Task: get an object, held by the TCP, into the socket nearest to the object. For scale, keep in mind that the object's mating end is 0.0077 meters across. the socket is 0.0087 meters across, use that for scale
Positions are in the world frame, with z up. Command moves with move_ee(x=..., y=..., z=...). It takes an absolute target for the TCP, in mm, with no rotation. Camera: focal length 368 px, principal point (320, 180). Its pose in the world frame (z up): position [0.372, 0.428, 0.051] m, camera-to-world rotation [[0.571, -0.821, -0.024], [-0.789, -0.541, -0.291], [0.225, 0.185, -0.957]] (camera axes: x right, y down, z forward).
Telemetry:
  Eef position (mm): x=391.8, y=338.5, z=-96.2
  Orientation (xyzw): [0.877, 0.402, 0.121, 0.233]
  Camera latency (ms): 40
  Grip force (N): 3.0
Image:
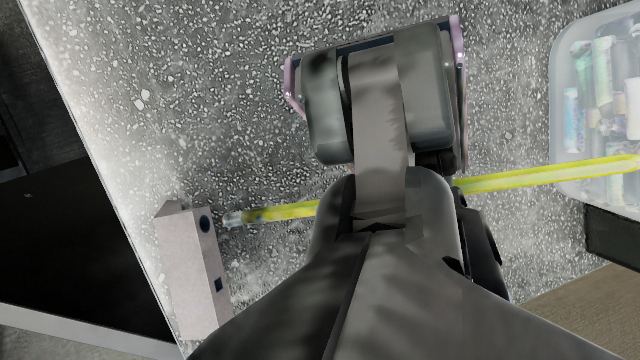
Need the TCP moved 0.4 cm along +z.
move_ee(x=391.8, y=338.5, z=-92.2)

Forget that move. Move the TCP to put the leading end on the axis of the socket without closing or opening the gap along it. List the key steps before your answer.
Now at x=391.8, y=338.5, z=-96.2
Move by x=1.0, y=-2.6, z=-4.8
x: 391.8 + 1.0 = 392.8
y: 338.5 - 2.6 = 335.9
z: -96.2 - 4.8 = -101.0
=> move_ee(x=392.8, y=335.9, z=-101.0)
